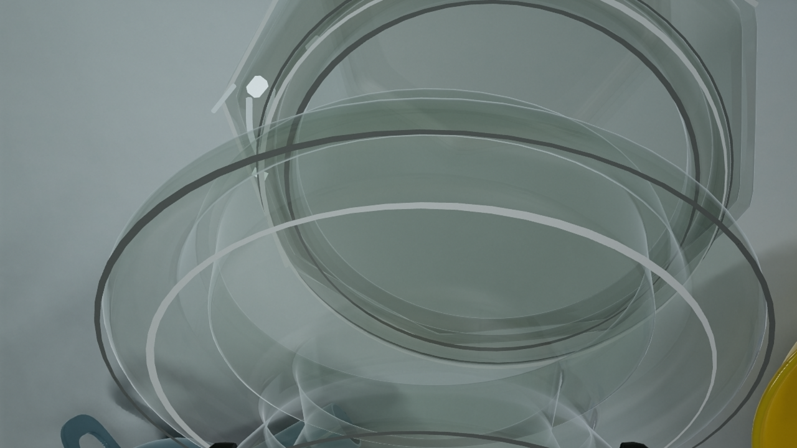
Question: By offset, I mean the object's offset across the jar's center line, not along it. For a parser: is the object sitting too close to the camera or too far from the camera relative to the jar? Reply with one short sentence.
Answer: It is too close to the camera.
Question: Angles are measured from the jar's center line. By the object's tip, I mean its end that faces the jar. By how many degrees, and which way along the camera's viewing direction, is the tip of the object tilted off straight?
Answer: 12° toward the camera
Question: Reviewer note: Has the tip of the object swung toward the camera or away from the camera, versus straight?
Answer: The tip has swung 12° toward the camera.
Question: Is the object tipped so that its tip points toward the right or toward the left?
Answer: Its tip points toward the left.
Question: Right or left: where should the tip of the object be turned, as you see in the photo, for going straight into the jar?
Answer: right
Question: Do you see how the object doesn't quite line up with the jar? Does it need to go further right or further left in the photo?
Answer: It needs to go further right.
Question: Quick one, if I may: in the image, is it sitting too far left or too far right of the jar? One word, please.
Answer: left
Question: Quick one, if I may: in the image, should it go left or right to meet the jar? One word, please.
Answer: right
